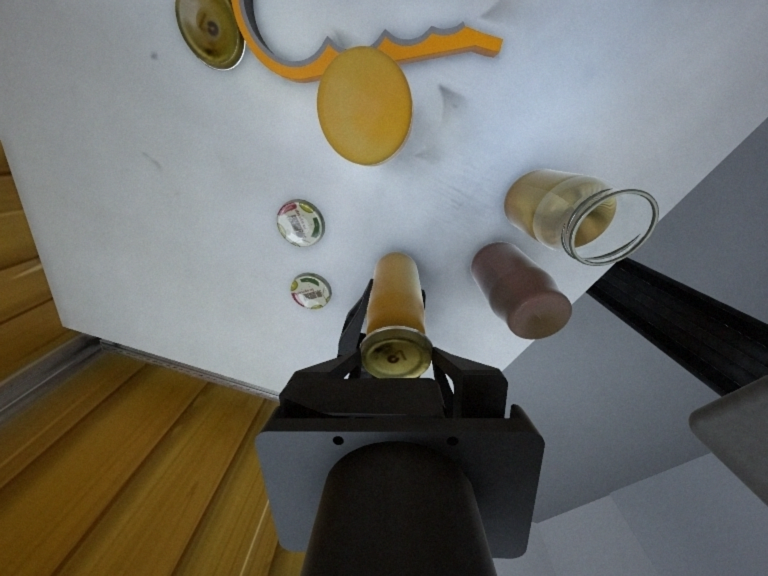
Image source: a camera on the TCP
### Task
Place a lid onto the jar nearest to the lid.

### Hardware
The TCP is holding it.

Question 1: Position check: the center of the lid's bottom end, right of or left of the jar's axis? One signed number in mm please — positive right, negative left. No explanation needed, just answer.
1
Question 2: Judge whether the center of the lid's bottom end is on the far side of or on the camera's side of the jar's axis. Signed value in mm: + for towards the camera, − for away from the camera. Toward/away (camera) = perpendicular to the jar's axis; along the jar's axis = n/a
2
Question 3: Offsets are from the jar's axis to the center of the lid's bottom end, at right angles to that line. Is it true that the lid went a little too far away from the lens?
No
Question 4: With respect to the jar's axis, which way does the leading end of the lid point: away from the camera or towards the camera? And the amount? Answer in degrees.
Towards, 4.4°
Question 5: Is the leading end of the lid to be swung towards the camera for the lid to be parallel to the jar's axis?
No
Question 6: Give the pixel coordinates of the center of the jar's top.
(395, 340)
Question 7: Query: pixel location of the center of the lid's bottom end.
(396, 351)
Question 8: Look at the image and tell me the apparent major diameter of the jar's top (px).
56 px
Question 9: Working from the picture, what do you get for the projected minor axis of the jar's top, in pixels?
42 px
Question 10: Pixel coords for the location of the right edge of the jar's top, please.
(423, 340)
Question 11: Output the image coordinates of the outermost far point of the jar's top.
(395, 360)
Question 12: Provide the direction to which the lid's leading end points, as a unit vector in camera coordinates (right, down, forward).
[0.03, -0.57, 0.82]
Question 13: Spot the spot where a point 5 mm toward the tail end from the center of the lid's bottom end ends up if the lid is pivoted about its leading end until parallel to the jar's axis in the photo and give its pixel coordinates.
(396, 356)
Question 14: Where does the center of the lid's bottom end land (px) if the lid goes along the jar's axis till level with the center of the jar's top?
(396, 338)
